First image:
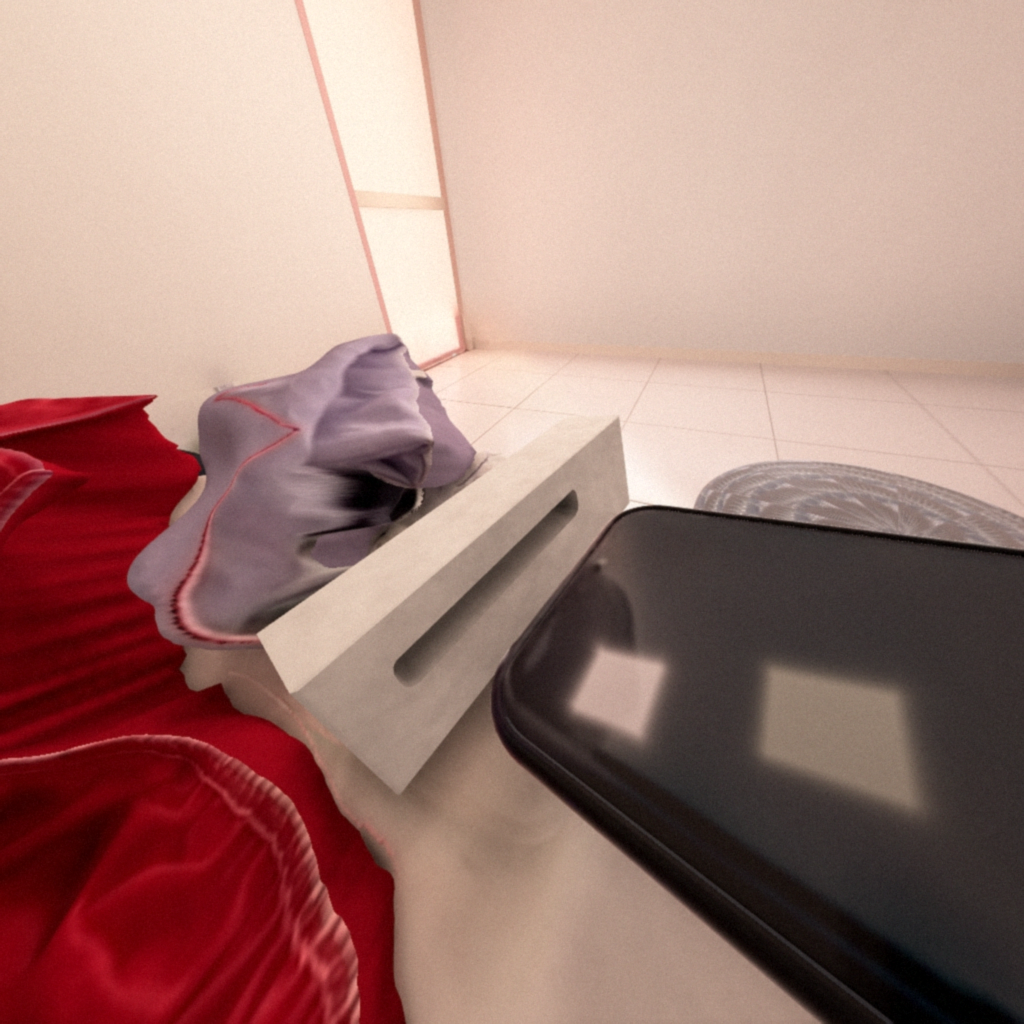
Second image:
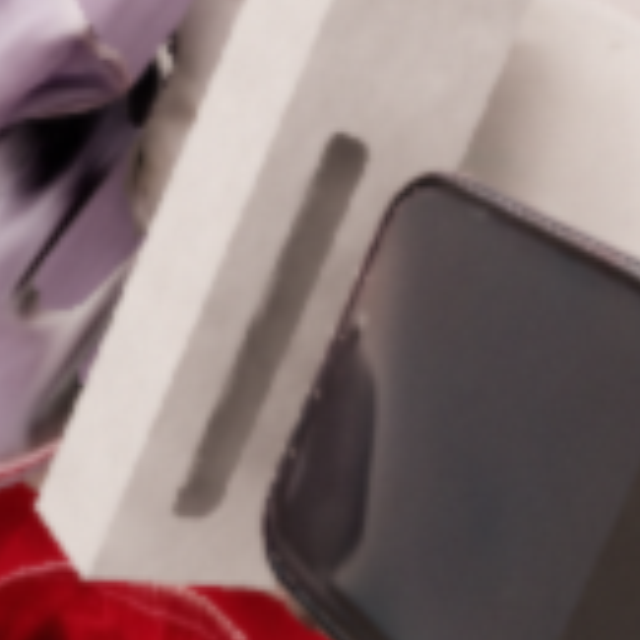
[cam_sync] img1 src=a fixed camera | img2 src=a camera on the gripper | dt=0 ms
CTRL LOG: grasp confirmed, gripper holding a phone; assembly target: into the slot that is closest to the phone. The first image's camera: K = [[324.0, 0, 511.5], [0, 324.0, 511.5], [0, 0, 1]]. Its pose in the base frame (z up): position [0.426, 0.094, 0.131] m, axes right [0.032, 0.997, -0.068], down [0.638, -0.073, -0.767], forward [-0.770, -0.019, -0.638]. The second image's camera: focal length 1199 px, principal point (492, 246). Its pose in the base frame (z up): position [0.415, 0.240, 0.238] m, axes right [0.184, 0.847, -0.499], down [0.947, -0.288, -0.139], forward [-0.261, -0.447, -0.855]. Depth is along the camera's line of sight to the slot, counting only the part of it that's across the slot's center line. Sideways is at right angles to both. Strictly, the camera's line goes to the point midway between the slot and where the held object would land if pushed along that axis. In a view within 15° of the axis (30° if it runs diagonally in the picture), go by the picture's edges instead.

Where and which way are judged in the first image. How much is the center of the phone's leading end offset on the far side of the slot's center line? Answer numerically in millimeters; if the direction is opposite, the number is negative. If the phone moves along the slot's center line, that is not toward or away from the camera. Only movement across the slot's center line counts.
4.9

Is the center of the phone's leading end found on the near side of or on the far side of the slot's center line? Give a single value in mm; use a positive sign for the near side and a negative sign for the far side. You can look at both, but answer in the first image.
-4.9
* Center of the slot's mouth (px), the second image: (271, 330)
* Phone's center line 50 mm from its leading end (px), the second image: (498, 477)
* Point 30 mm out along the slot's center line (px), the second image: (349, 395)
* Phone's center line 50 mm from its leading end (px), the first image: (793, 663)
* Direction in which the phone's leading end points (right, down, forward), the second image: [-0.61, -0.33, 0.71]
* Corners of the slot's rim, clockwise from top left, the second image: (333, 128), (375, 144), (213, 521), (167, 516)
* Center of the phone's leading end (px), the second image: (336, 353)
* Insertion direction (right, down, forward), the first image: [-0.74, -0.14, 0.66]
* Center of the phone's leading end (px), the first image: (564, 585)
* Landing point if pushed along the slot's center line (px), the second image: (292, 319)
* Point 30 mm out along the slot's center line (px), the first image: (597, 598)
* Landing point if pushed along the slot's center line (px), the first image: (519, 570)
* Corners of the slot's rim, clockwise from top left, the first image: (388, 667), (575, 487), (580, 510), (408, 694)
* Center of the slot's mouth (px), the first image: (509, 568)

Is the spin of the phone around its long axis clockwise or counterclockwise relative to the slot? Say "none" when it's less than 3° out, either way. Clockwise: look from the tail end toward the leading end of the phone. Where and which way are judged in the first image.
none

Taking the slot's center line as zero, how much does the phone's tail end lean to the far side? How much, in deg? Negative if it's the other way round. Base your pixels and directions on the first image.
0.7

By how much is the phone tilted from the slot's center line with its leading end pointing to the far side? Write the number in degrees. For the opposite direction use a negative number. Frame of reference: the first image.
-0.7
